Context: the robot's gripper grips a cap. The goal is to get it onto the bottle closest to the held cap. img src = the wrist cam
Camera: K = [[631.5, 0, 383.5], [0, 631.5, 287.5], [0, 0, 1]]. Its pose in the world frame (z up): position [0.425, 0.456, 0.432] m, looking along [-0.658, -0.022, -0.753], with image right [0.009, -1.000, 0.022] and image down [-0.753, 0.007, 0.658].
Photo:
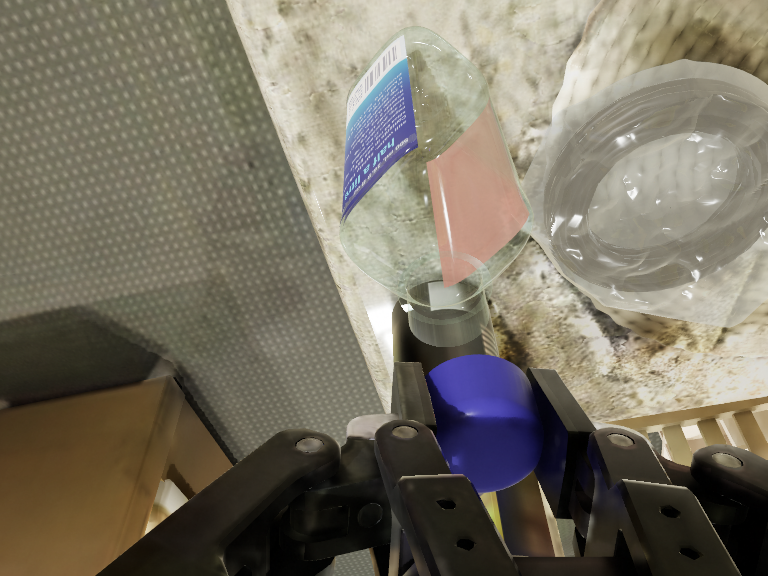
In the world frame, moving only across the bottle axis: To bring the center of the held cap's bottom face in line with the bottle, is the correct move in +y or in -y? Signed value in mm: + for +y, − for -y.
2
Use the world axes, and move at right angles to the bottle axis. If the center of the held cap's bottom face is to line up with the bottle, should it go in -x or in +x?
-x
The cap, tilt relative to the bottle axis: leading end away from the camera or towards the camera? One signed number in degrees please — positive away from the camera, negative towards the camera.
9
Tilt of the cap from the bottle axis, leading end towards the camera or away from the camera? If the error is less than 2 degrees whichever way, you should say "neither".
Away
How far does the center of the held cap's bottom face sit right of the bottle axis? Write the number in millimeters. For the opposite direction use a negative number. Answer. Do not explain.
3
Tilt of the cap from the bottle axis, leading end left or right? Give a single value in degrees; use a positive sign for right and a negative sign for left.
-1
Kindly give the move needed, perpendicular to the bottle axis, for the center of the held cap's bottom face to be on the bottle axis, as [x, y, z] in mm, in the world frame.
[-6.4, 2.1, 0.0]
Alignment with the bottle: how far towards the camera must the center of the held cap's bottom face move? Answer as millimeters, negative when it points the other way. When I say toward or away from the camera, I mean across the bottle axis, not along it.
-6
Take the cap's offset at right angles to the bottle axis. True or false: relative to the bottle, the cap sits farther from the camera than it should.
False
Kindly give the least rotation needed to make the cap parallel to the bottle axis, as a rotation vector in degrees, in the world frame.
[1, -9, 0]
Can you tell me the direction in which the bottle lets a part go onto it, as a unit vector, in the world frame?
[0.00, 0.00, -1.00]
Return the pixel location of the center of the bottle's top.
(448, 319)
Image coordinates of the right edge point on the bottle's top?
(489, 313)
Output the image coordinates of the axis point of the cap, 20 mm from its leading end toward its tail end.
(484, 457)
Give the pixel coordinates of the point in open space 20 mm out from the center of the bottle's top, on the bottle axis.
(455, 367)
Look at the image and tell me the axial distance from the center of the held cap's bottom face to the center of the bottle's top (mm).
37 mm
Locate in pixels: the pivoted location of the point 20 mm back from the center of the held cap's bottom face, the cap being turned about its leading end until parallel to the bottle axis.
(483, 466)
